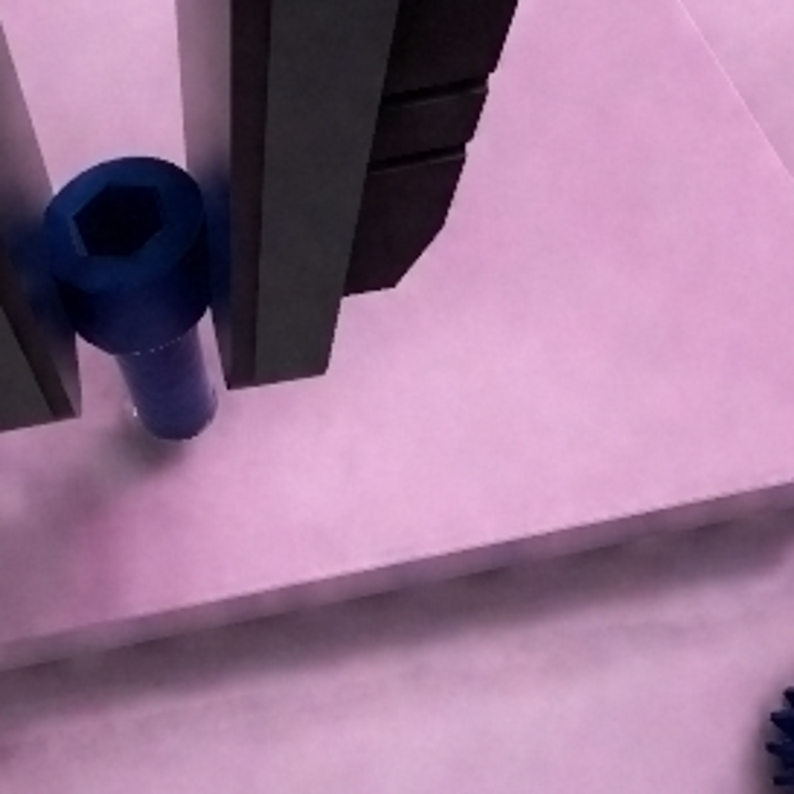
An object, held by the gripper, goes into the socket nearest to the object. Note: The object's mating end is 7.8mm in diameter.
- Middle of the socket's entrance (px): (175, 402)
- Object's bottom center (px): (175, 407)
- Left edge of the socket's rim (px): (135, 397)
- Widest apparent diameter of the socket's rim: 80 px
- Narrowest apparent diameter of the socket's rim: 72 px
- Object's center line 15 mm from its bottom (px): (148, 318)
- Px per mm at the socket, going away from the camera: 8.6
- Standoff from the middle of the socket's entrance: 2 mm
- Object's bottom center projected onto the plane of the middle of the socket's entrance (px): (174, 417)
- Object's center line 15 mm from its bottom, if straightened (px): (188, 325)
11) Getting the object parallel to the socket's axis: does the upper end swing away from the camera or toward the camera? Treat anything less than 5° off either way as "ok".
ok
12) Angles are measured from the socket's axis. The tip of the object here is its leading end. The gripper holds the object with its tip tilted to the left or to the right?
The tip is tilted to the right.
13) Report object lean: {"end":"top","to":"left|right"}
{"end":"top","to":"left"}
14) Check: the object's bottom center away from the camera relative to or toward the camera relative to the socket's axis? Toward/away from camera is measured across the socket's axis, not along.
Toward
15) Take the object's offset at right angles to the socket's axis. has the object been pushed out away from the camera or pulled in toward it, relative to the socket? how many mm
pulled in toward the camera, 2 mm
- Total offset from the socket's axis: 2 mm
